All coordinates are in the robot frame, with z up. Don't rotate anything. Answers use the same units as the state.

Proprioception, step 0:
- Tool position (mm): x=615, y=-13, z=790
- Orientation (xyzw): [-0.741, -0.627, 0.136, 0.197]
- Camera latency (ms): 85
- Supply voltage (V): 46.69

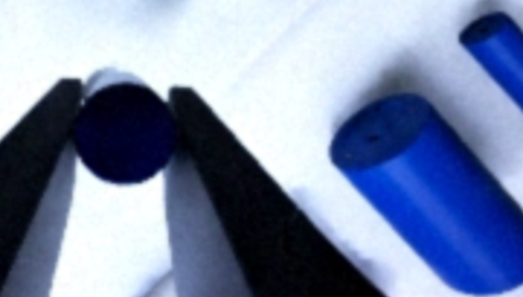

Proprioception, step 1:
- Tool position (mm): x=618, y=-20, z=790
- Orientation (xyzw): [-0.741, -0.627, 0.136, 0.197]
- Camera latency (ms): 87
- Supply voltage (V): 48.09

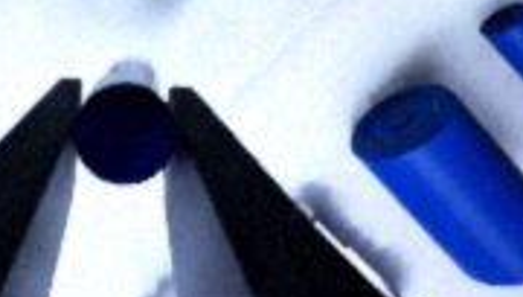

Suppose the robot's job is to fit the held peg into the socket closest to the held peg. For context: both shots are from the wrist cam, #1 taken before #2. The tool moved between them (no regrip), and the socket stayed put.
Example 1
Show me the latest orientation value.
[-0.741, -0.627, 0.136, 0.197]
